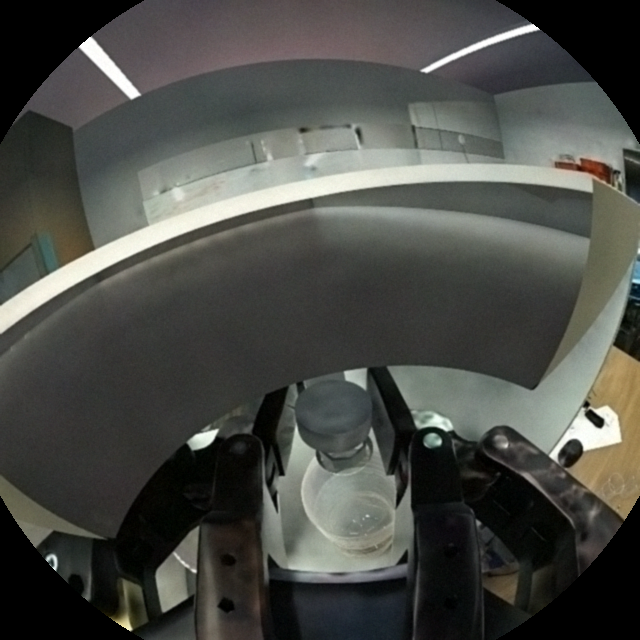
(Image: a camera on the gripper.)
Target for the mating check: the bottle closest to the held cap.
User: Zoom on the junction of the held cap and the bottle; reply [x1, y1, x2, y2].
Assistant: [260, 380, 390, 510]
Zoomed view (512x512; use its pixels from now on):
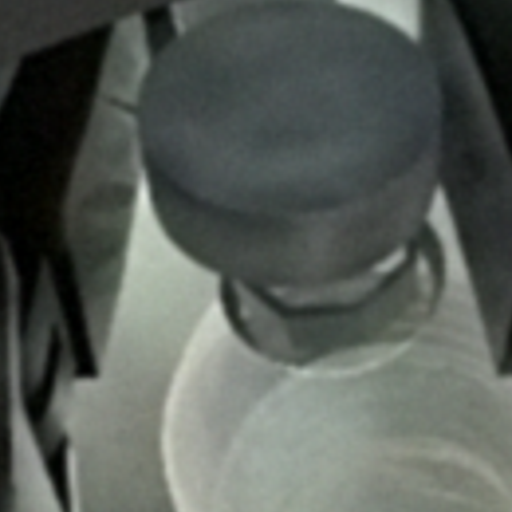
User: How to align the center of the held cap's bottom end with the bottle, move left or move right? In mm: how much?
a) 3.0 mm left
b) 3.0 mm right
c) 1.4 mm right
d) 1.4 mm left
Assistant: c
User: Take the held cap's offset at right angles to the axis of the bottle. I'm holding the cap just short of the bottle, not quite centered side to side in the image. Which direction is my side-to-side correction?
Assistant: Rightward.
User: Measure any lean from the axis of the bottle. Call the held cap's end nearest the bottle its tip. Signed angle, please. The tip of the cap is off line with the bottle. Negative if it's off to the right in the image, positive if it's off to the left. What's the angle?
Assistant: 6°
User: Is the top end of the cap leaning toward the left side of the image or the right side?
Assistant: Right side
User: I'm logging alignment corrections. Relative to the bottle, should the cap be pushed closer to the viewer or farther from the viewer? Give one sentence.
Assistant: It should be pushed farther from the viewer.
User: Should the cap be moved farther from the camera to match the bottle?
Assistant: Yes
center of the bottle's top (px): [322, 238]
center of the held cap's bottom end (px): [292, 172]
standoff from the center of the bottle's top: 19.6 mm
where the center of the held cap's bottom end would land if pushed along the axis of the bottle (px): [319, 276]
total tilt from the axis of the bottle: 7 degrees
